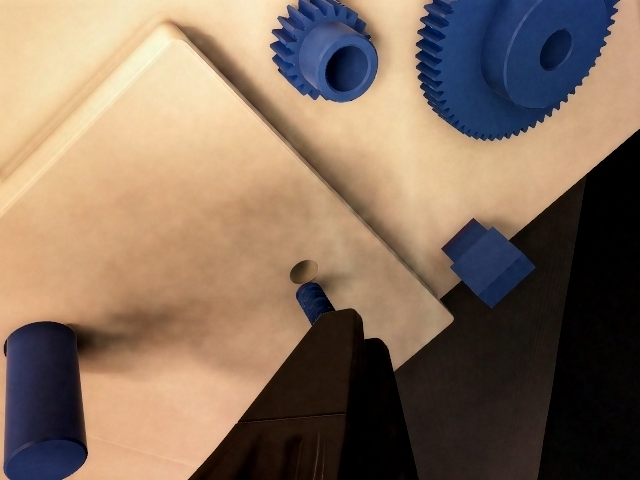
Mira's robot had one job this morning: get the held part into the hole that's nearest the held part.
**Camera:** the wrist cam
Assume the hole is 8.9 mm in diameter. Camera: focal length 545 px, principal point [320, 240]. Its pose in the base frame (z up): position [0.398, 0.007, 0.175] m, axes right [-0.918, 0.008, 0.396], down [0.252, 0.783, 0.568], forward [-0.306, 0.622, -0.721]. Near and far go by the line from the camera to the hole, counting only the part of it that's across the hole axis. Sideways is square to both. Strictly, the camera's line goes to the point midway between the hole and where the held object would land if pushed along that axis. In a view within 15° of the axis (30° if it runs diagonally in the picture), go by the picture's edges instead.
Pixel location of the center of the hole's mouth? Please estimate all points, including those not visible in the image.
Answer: [304, 272]

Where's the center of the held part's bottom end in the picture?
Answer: [308, 292]

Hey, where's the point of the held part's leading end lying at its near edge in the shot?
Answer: [302, 283]

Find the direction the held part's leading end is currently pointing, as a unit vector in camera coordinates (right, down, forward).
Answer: [-0.36, -0.49, 0.80]

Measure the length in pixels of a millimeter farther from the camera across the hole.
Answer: 2.3

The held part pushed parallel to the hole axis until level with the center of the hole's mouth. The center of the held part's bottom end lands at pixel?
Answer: [305, 288]

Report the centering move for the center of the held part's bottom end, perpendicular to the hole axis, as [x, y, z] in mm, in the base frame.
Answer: [0.3, -6.6, 0.0]

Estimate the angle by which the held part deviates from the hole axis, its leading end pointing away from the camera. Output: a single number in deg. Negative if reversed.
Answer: 7

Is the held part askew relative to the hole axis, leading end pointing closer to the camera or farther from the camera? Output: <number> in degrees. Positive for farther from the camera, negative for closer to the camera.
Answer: 7

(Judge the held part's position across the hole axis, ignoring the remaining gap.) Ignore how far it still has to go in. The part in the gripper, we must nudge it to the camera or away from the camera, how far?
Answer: To the camera, 6 mm.

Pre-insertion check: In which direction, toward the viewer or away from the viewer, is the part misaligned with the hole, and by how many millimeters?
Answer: Away from the viewer, 6 mm

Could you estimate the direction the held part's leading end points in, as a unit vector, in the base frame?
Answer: [-0.04, 0.11, -0.99]

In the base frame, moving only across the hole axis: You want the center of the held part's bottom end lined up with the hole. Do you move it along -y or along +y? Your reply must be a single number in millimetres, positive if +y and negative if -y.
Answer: -7
